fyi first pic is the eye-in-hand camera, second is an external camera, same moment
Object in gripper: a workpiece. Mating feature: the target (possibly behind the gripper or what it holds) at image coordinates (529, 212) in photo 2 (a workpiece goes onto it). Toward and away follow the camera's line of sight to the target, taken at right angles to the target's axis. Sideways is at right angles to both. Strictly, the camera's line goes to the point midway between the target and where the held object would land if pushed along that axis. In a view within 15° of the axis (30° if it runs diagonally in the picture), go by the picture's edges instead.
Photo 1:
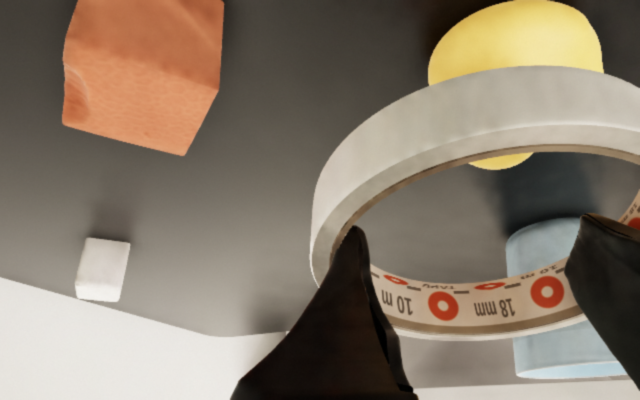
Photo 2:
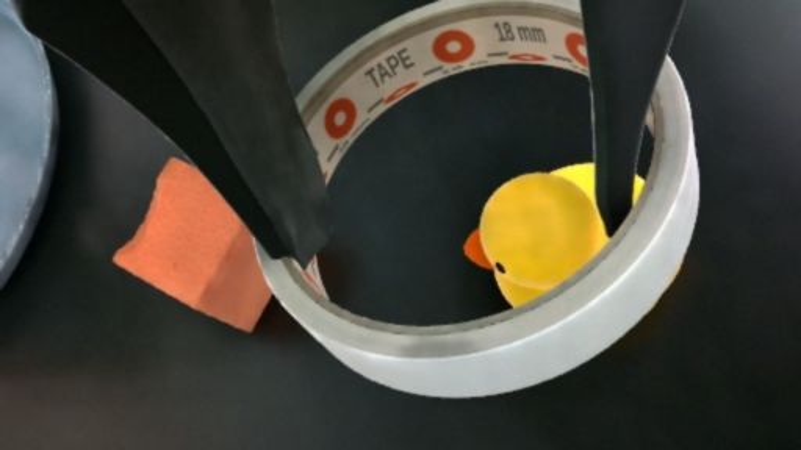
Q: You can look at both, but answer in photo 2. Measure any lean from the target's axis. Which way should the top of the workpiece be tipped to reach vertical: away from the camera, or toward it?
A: toward

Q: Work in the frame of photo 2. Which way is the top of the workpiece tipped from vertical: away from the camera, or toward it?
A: away

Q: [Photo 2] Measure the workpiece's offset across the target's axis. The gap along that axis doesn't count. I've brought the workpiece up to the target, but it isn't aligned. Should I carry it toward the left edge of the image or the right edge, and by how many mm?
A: The right edge, 8.7 mm

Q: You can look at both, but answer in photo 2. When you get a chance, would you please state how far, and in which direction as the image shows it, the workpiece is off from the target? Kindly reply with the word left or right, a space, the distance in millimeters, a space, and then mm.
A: left 8.7 mm
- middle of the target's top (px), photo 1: [503, 160]
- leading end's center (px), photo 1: [478, 209]
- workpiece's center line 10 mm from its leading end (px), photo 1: [487, 240]
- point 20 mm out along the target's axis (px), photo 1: [519, 225]
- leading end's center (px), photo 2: [475, 199]
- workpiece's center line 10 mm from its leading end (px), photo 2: [462, 172]
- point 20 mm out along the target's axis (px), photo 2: [512, 178]
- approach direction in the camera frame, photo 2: [0.32, 0.33, 0.89]
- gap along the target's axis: 14.6 mm
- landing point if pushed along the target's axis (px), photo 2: [491, 222]
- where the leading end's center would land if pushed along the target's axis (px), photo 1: [469, 163]

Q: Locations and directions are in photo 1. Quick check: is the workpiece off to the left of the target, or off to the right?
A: It's off to the left.

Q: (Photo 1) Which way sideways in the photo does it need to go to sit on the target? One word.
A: right
